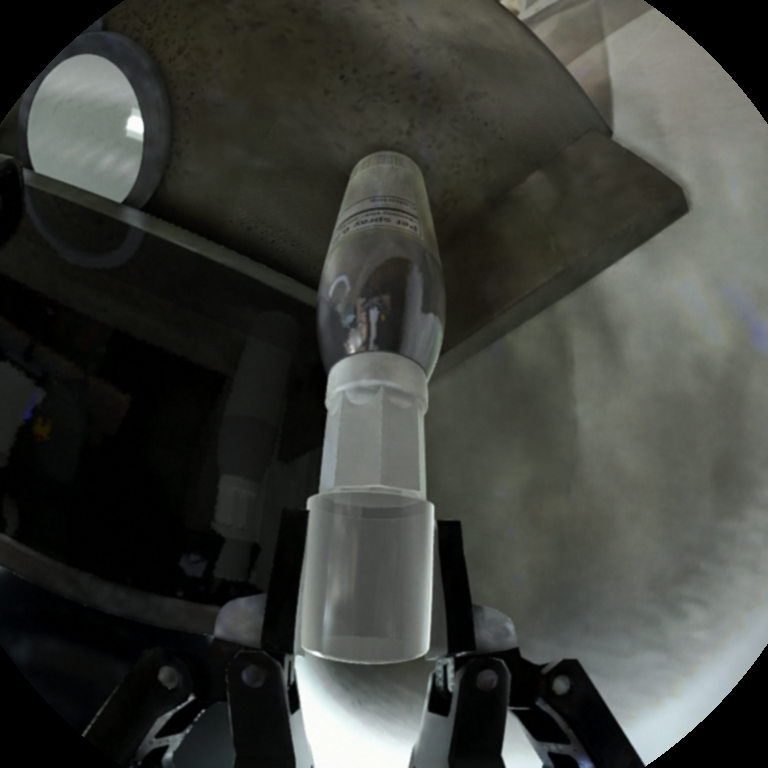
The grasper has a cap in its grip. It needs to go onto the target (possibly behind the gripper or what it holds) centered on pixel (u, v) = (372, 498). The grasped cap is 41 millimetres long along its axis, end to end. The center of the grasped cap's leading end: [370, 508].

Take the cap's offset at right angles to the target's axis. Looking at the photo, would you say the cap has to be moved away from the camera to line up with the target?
No

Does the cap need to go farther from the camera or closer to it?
Closer to the camera, by 2.9 mm.

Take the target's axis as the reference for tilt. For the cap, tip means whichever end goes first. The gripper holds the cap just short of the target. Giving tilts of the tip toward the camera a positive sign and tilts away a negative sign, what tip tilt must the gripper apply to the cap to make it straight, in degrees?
+2°

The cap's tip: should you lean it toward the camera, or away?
toward

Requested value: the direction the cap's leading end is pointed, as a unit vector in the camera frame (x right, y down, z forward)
[0.03, -0.82, 0.58]

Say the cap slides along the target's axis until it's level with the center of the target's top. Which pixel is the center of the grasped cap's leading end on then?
[370, 500]

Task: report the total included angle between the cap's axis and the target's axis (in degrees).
2°
